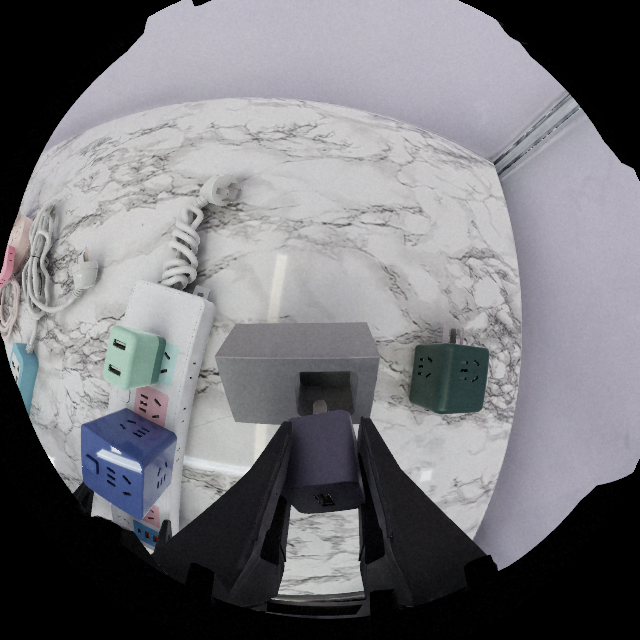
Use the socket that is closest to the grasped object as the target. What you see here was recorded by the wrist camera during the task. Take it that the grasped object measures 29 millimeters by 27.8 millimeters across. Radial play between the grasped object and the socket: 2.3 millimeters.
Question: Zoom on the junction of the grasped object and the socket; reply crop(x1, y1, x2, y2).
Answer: crop(230, 360, 410, 540)
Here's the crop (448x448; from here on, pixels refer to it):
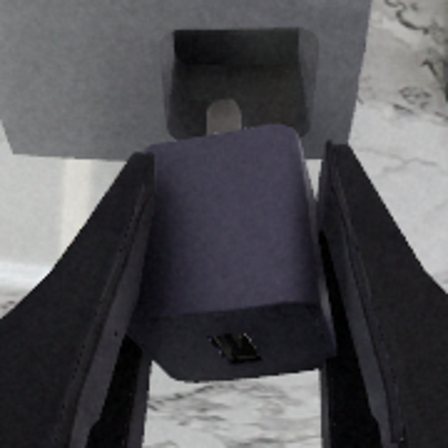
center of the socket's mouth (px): [239, 90]
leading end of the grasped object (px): [231, 123]
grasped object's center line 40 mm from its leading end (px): [235, 299]
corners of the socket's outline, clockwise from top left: [156, 29], [321, 26], [309, 140], [168, 143]
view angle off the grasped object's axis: 46 degrees
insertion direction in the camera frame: [-0.01, -0.43, 0.91]
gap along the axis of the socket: 8.9 mm
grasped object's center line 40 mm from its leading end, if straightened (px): [234, 300]
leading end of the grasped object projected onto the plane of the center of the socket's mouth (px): [230, 93]
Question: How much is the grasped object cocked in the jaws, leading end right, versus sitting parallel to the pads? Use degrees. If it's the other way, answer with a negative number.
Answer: -1
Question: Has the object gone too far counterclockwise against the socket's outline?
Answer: Yes
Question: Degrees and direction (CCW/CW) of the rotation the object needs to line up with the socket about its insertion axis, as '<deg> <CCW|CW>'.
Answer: 14 CW
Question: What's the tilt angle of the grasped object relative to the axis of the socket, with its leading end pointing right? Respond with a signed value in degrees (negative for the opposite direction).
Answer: 0
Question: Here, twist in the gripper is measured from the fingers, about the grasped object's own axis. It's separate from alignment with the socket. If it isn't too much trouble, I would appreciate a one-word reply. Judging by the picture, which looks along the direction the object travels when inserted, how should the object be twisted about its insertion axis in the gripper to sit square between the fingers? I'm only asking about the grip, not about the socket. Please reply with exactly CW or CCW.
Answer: CW
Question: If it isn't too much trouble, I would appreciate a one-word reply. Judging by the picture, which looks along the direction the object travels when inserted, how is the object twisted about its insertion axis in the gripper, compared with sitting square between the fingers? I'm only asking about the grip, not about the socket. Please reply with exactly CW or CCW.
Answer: CCW
